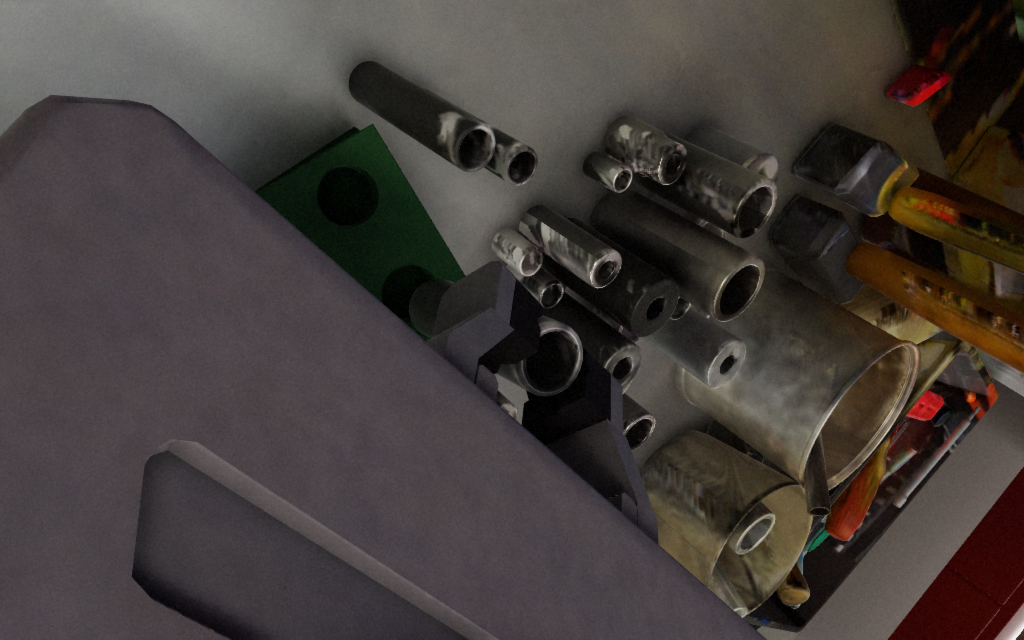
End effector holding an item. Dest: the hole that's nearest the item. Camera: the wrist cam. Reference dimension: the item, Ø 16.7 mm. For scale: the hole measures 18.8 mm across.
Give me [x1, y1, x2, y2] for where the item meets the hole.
[350, 240, 480, 370]
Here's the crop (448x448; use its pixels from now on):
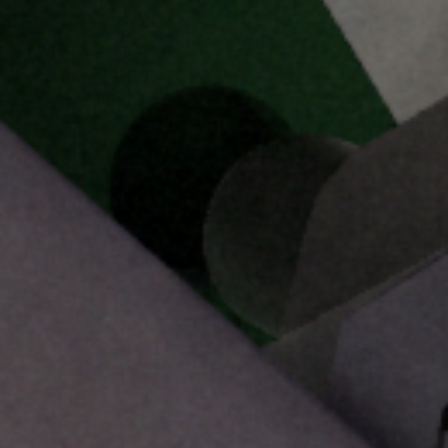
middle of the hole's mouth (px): (209, 185)
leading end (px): (294, 231)
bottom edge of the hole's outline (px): (211, 286)
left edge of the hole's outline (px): (108, 189)
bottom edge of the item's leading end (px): (292, 331)
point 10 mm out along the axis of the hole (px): (233, 196)
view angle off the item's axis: 26°
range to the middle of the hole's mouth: 26.2 cm
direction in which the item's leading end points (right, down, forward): [-0.49, -0.20, 0.85]
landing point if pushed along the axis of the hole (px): (206, 191)
